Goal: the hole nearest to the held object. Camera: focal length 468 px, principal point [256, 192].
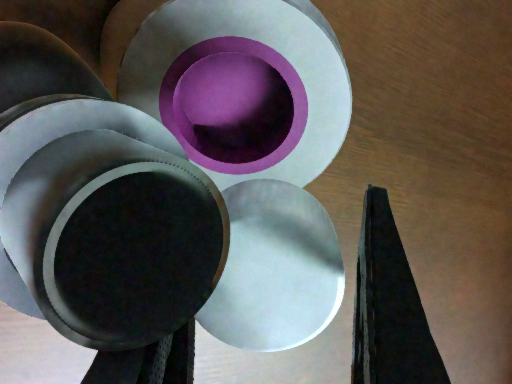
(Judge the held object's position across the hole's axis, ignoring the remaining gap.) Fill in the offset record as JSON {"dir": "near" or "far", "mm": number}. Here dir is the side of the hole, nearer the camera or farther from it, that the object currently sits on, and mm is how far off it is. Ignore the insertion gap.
{"dir": "far", "mm": 12.8}

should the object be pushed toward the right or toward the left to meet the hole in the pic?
toward the left

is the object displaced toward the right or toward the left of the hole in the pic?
toward the right

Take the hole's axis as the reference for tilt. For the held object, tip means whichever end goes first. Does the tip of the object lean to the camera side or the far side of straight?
It leans to the far side, by 14°.

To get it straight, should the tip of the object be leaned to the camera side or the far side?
Lean it 14° to the camera side.
